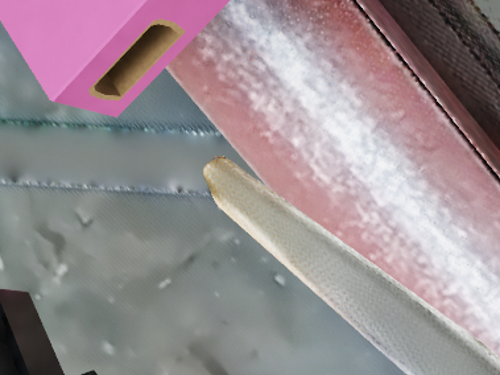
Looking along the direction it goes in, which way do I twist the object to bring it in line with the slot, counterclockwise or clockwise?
Twist it 22.5° clockwise.
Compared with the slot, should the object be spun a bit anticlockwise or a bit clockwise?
clockwise
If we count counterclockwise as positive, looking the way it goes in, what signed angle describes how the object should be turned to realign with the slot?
-22.5°
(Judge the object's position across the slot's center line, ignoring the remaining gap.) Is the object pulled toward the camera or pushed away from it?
pushed
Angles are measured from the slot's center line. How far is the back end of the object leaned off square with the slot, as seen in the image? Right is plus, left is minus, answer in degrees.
15.8°
